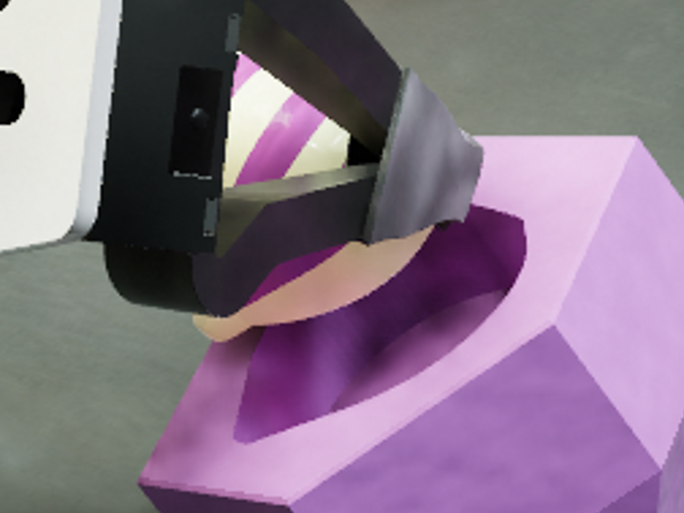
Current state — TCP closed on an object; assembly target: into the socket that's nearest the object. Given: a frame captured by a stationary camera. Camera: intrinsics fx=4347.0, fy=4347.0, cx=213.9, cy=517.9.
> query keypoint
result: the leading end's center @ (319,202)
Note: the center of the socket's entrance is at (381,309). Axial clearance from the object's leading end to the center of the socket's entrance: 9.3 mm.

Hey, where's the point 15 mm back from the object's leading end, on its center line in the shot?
(266,152)
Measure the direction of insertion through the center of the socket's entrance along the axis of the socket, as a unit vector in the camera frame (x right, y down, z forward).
[0.58, 0.72, 0.38]
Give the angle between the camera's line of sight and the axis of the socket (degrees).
68
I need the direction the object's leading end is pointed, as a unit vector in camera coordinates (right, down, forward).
[0.58, 0.49, 0.65]
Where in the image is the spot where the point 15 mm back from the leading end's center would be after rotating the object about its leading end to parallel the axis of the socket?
(266,132)
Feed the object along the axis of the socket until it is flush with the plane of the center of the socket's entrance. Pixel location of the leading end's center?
(351,245)
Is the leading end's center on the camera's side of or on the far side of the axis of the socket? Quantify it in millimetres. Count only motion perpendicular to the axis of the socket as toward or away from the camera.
30.3 mm to the far side
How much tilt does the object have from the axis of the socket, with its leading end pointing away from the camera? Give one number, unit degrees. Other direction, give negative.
19
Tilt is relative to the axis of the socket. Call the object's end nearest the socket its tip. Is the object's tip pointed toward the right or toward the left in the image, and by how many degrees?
Toward the right, 8°
